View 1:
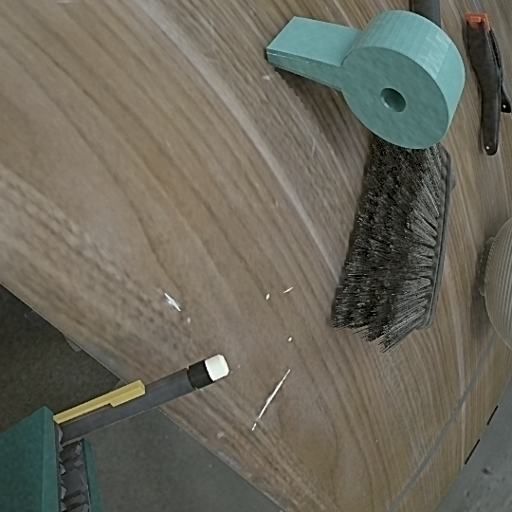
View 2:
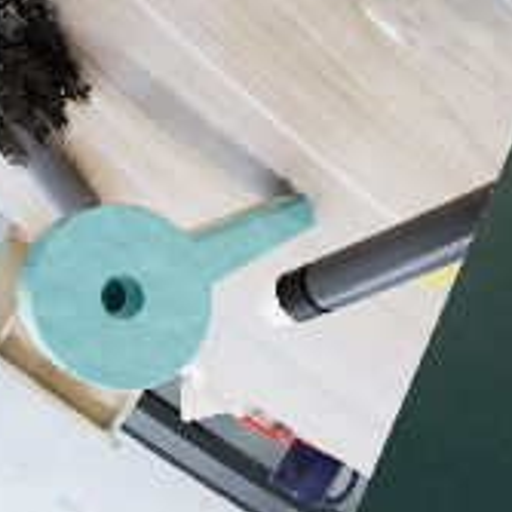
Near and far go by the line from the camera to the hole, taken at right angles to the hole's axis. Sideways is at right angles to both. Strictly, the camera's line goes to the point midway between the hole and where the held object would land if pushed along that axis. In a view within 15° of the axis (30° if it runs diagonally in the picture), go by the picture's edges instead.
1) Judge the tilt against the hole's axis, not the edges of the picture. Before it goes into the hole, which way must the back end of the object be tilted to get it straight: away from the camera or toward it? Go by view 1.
The back end must be tilted 15° toward the camera.
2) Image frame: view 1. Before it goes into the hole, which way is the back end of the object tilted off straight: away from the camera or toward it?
The back end is tilted 15° away from the camera.
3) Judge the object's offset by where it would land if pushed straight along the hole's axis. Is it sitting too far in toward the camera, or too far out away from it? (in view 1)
Too far out away from it
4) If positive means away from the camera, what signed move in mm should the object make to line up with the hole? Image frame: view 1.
-2.1 mm
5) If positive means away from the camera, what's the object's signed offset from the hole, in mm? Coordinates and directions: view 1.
+2.1 mm
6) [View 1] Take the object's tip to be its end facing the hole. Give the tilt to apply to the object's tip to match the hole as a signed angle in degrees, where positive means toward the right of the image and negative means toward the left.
-27°
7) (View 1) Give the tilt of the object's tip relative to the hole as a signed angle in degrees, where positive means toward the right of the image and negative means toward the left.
+27°
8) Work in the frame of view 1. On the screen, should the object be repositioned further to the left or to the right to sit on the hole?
It should be repositioned further to the left.
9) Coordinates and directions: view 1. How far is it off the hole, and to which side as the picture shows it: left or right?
1.9 mm to the right
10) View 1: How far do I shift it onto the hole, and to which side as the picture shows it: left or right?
1.9 mm to the left
